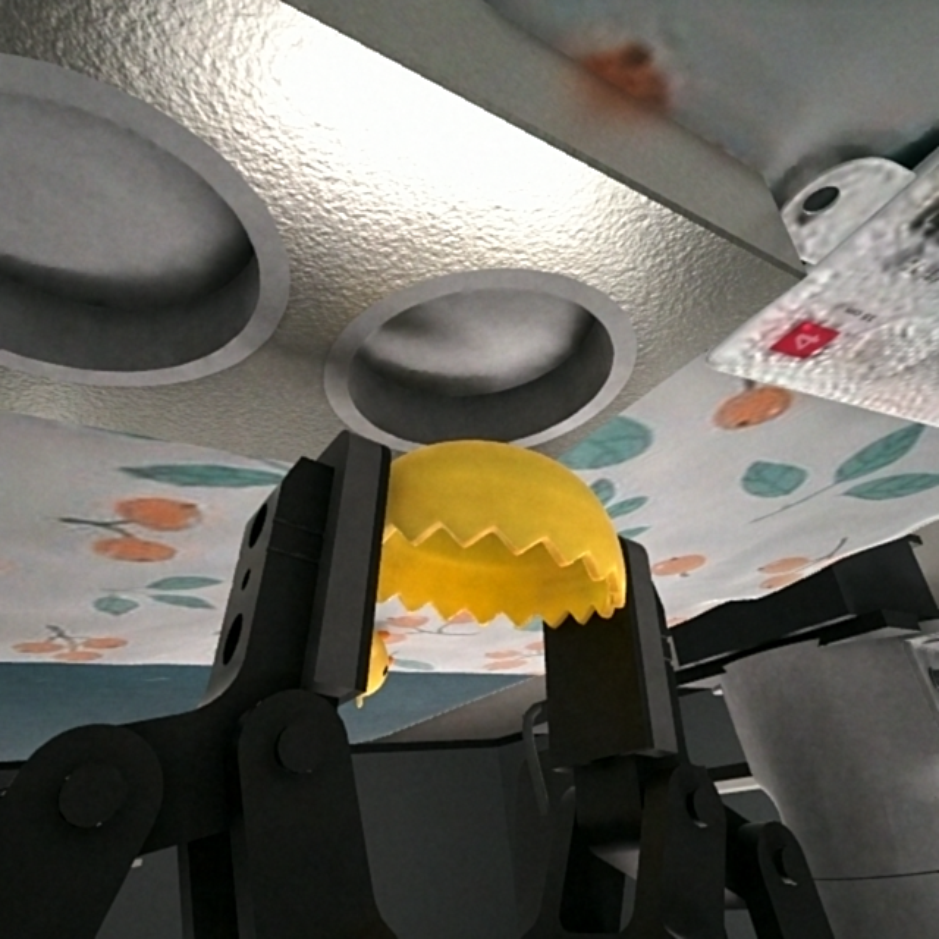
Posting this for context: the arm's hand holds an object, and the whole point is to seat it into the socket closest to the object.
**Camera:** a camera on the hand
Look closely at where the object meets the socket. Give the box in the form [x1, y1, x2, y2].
[210, 230, 650, 670]
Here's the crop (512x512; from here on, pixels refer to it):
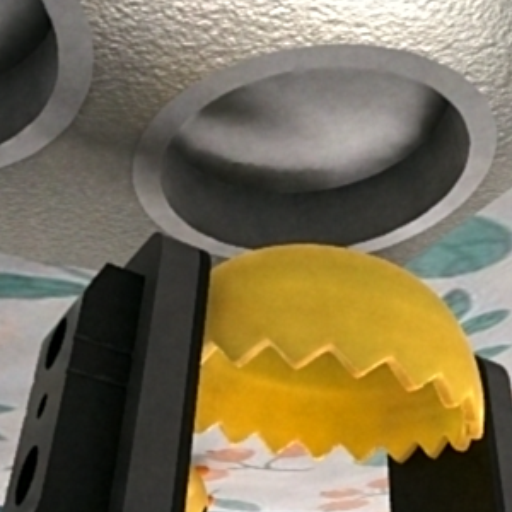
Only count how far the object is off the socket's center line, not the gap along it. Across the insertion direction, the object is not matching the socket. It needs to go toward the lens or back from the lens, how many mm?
Toward the lens, 5.3 mm.
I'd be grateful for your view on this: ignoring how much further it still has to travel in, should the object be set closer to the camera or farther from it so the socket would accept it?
closer
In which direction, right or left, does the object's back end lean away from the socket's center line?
Left
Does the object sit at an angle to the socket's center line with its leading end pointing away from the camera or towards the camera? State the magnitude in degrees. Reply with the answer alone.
1° towards
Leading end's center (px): (324, 282)
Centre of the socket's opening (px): (316, 175)
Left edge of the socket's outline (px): (164, 197)
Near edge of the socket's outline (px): (301, 69)
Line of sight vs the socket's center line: 55°
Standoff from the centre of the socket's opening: 15.6 mm
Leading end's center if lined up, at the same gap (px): (328, 264)
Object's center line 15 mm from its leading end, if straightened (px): (337, 375)
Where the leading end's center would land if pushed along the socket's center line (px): (312, 195)
